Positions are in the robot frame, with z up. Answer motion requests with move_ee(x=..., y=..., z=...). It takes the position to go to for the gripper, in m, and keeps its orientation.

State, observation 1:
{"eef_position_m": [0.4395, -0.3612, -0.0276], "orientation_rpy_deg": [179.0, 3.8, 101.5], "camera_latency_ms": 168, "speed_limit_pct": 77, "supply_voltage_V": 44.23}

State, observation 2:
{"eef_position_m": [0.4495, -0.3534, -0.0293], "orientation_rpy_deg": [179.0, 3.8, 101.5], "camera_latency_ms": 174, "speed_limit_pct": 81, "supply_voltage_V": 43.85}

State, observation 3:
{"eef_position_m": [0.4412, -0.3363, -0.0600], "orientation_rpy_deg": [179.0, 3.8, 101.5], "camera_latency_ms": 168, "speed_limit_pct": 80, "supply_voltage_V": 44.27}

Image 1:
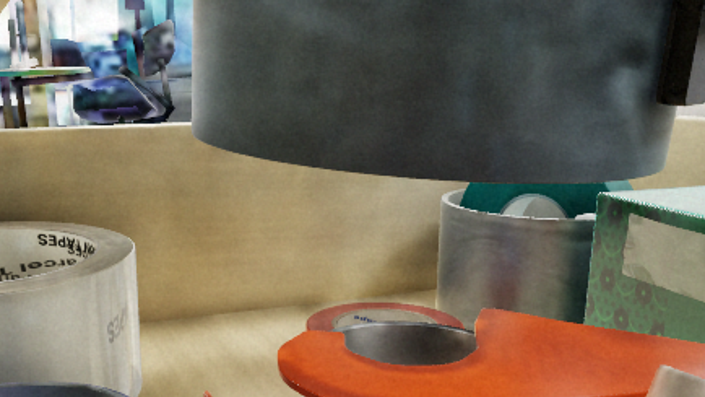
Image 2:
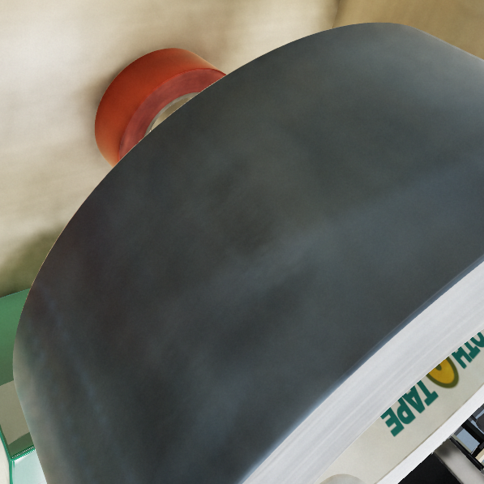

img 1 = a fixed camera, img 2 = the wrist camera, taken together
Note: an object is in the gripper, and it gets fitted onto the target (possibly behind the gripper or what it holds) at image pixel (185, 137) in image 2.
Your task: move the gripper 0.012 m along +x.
move_ee(x=0.4532, y=-0.3363, z=-0.0600)

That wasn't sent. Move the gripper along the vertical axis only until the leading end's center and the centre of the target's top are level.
move_ee(x=0.4412, y=-0.3363, z=-0.1219)
